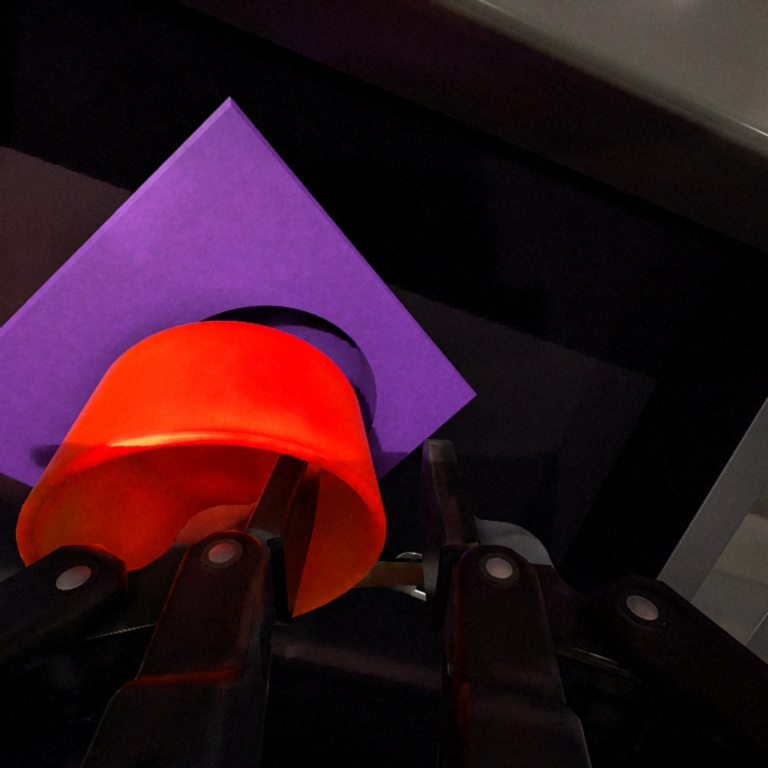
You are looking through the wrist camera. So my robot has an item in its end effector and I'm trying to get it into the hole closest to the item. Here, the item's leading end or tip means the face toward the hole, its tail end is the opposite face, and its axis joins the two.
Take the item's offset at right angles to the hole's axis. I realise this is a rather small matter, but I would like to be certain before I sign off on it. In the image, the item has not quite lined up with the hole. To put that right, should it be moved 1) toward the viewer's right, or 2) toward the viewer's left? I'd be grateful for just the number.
1
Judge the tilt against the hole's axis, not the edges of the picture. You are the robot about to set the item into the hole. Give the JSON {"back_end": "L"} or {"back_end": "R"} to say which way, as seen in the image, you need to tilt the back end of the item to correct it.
{"back_end": "R"}
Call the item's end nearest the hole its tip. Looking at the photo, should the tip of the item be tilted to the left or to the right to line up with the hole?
To the left.
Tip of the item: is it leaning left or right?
Right.
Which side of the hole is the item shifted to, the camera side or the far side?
The camera side, 5 mm.
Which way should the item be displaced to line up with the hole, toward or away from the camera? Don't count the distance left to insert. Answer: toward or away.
away
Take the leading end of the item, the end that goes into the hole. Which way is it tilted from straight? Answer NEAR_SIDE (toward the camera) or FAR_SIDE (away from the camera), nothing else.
NEAR_SIDE
